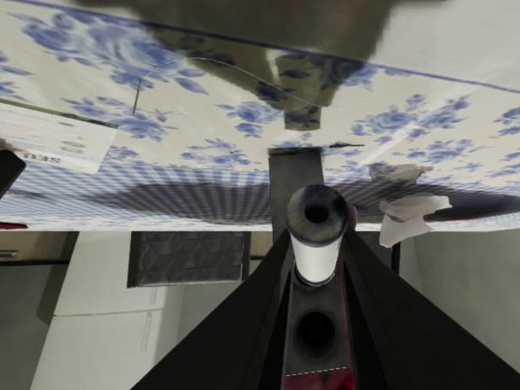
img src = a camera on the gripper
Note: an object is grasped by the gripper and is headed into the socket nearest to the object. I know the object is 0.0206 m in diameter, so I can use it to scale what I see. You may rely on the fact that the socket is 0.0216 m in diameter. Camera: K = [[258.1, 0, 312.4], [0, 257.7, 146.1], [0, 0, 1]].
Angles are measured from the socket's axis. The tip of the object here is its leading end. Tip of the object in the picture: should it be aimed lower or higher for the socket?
higher
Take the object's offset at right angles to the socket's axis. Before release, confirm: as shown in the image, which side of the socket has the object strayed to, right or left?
Right
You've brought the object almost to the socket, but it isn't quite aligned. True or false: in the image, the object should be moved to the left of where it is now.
True
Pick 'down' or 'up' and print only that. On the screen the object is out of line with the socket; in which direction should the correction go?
down
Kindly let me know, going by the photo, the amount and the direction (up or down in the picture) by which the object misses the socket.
Up, 4.5 mm
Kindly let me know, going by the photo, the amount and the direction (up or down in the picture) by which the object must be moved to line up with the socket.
Down, 4.5 mm
